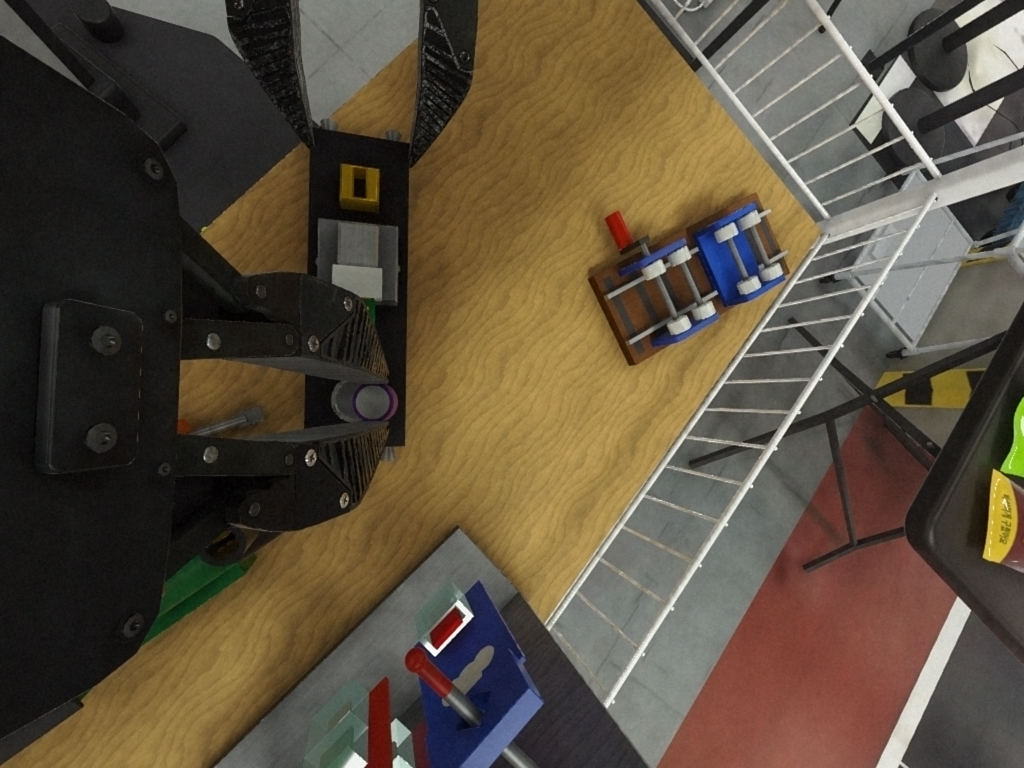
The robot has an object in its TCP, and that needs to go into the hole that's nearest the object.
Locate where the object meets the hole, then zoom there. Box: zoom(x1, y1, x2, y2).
zoom(310, 320, 460, 470)
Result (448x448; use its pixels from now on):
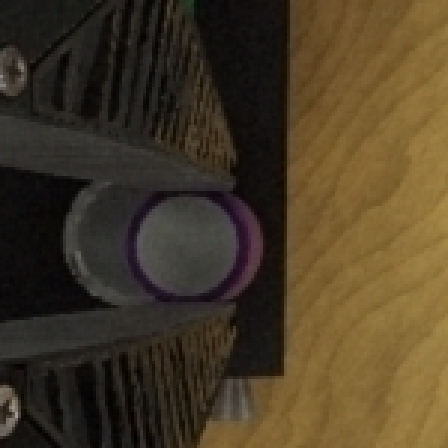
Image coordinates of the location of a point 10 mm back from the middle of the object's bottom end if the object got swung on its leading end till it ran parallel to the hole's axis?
(204, 247)
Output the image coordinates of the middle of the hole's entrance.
(138, 237)
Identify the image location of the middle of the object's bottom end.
(204, 246)
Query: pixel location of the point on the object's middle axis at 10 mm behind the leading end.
(187, 245)
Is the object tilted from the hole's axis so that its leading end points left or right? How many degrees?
Right, 14°
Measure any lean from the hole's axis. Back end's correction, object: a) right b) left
a
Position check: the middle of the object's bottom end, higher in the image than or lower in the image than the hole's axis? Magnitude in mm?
Lower, 1 mm
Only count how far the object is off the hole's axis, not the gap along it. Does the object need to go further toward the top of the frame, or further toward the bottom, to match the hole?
Further toward the top
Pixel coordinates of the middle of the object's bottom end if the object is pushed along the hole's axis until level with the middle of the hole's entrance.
(202, 244)
